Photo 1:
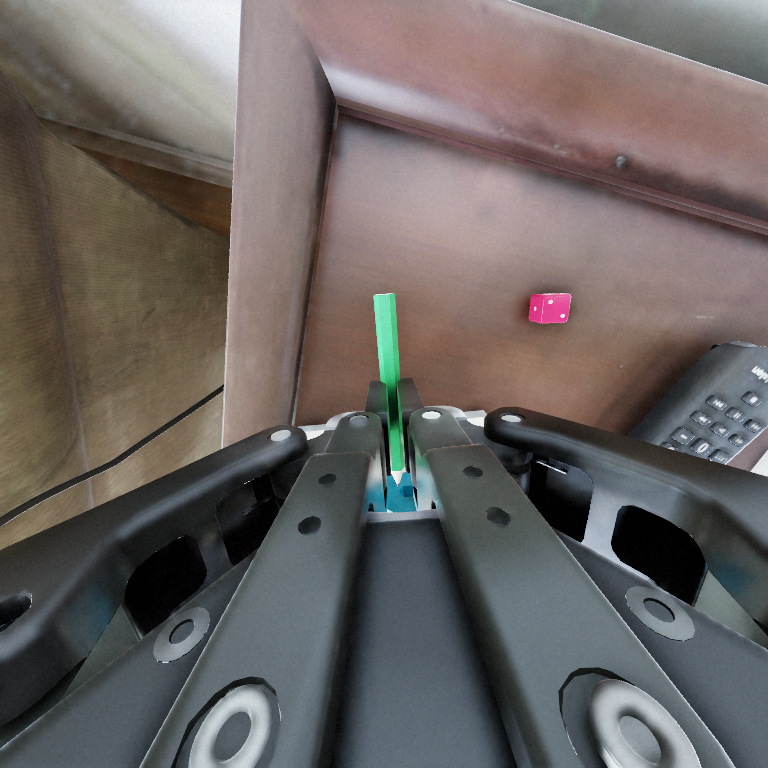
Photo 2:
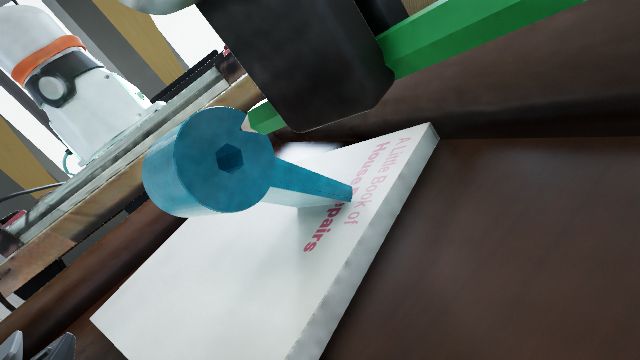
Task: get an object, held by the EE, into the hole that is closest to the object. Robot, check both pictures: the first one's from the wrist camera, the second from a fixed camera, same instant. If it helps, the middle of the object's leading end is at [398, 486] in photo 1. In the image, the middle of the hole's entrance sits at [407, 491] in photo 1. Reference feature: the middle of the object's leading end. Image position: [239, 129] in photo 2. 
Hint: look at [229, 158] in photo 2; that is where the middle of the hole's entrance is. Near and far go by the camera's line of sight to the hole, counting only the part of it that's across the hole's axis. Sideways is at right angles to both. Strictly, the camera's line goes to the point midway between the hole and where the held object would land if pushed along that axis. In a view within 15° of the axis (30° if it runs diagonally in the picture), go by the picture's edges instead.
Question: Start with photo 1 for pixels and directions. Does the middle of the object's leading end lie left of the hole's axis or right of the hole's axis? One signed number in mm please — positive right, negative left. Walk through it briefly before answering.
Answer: Leading end at [398, 486], hole at [407, 491]
Gap along the axis ≈ 7.1 mm
Pushed straight in, it lands at [399, 499]
Its miss has a component of 9.0 px left
Scale that way ≈ 2.08 px/mm
Offset = 9.0 / 2.08 = 4.3 mm
Answer: -4.3
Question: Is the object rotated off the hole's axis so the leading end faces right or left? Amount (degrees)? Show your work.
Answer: Leading end at [398, 486]
50 mm back along its center line: [390, 386]
If it were straight, that would be at [390, 386]
The difference has a component of 0.5 px right
At about 2.46 px/mm, that's 0.5 / 2.46 = 0.2 mm
Its tail end leans asin(0.2 / 50) = 0° that way
Answer: 0°
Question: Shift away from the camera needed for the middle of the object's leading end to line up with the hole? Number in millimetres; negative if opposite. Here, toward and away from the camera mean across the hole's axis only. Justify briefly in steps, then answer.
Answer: Photo 1: leading end at [398, 486], hole at [407, 491]
Photo 2: leading end at [239, 129], hole at [229, 158]
Let g be the gap along the axis, d the offset away from photo 1's camera, and s the offset to the right in photo 1
s ≈ -4.3 mm
In photo 1 it looks 2.0 mm out along the axis: 0.76 g + 0.65 d + 0.01 s = 2.0
In photo 2 it looks -6.3 mm across the axis (down is positive): 0.94 d + 0.35 s = -6.3
Solving: g = 7.1 mm, d = -5.1 mm
Answer: 5.1
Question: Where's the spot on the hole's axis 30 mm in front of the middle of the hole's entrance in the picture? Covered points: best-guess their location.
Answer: [404, 437]
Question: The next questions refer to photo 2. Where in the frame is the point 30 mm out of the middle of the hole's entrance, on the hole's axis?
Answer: [290, 135]
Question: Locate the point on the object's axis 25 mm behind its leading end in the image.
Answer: [293, 103]
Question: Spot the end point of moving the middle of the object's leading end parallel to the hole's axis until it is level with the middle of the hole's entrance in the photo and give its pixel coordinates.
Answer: [228, 135]
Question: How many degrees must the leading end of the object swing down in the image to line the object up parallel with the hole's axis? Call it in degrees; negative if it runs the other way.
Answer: 0
